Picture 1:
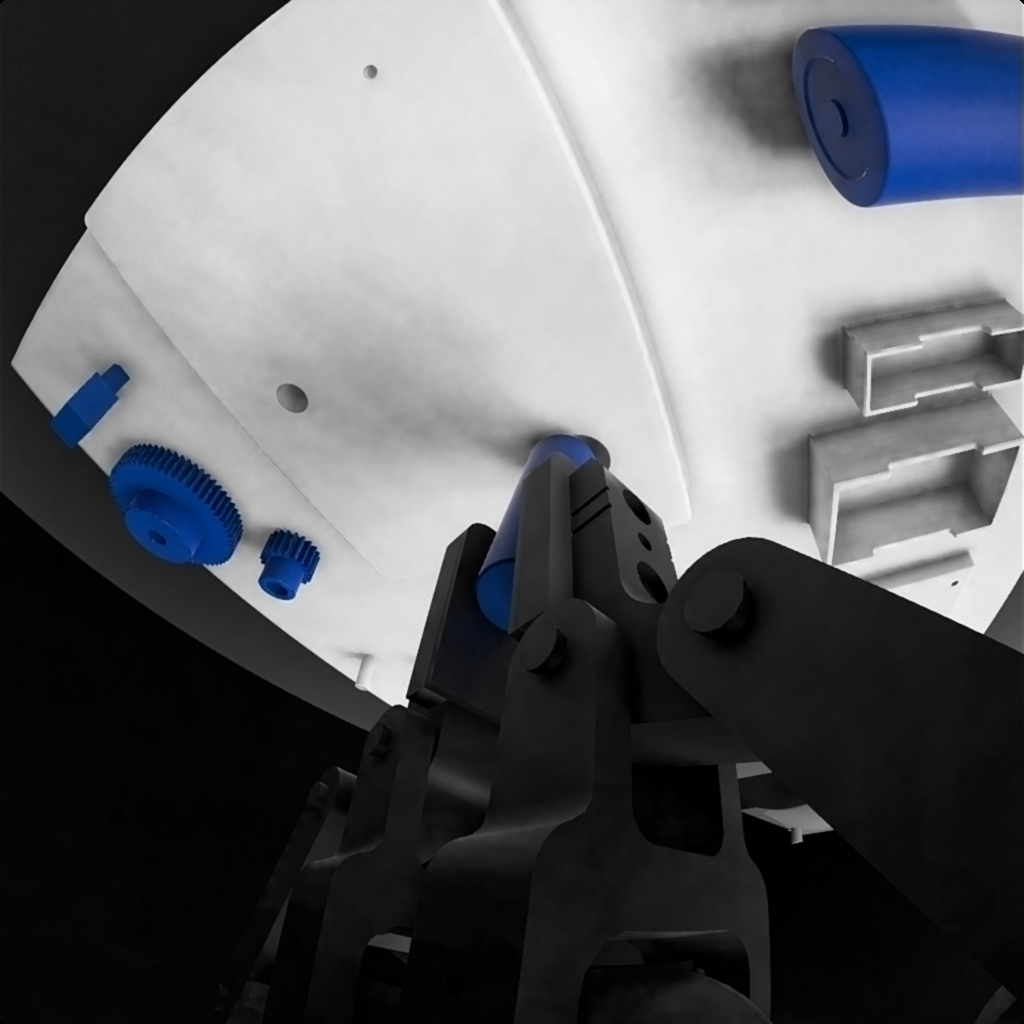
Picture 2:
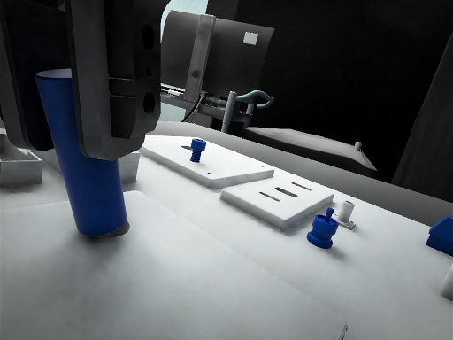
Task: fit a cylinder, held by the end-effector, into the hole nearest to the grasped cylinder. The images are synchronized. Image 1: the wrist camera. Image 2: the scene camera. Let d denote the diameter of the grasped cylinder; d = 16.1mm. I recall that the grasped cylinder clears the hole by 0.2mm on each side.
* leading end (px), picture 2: (102, 221)
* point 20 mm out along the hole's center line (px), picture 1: (573, 523)
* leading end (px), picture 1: (562, 465)
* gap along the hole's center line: 3.4 mm

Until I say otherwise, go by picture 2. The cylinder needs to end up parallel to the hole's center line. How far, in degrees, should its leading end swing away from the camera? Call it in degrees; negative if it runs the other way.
-9

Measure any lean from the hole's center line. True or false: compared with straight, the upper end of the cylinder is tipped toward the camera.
True
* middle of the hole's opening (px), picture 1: (575, 461)

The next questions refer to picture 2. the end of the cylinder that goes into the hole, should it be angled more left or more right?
left

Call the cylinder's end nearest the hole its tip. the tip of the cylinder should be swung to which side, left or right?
left
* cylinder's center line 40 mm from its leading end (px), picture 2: (78, 107)
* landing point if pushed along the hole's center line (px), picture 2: (101, 229)

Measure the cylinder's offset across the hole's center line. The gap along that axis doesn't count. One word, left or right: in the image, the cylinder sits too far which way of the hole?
left

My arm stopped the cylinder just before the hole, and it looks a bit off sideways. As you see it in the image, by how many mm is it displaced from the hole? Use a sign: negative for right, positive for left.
+1.1 mm
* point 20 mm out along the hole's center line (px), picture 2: (113, 173)

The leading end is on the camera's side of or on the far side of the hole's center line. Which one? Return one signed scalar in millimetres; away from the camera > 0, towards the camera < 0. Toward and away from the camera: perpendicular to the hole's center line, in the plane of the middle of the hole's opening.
-3.4

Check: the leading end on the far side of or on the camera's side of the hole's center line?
camera's side
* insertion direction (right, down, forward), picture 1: [0.11, -0.74, 0.67]
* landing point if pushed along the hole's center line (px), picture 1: (563, 455)
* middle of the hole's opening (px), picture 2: (105, 225)
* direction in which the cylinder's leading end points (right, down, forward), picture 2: [-0.04, 0.88, 0.47]

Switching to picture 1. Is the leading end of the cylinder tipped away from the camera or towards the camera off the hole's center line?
away

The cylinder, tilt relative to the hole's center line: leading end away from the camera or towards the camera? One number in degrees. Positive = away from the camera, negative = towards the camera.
17
